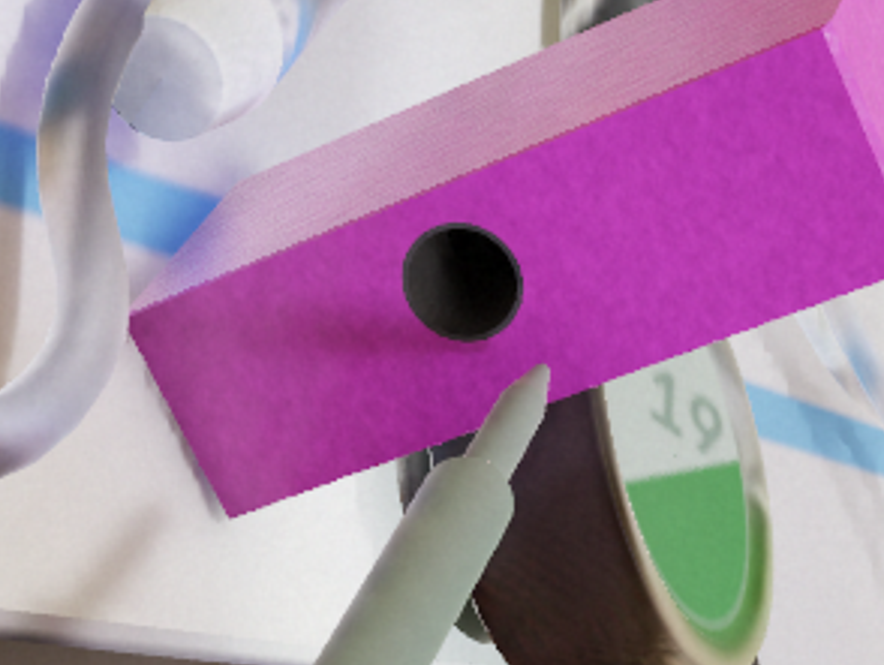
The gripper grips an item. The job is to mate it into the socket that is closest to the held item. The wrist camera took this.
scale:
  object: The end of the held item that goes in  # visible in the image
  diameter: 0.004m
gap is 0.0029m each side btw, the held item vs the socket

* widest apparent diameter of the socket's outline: 113 px
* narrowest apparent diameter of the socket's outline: 102 px
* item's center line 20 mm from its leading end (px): (488, 463)
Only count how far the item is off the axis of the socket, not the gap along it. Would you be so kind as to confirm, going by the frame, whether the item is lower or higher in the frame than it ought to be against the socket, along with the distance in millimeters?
Lower, 3.9 mm
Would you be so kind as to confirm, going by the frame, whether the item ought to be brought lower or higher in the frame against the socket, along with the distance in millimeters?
Higher, 3.9 mm
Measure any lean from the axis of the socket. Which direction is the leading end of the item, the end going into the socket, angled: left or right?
left
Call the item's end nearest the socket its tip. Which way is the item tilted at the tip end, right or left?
Left
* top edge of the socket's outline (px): (465, 228)
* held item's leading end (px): (542, 370)
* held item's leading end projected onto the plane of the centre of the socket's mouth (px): (560, 340)
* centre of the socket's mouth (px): (462, 282)
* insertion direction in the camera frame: [0.34, -0.58, 0.74]
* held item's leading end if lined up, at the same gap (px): (442, 312)
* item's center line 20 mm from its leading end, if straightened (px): (478, 474)
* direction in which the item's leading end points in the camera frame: [0.31, -0.54, 0.78]
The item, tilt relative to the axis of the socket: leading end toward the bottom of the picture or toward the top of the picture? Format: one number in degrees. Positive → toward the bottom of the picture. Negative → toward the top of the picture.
+3
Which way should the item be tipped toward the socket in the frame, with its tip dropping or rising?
rising
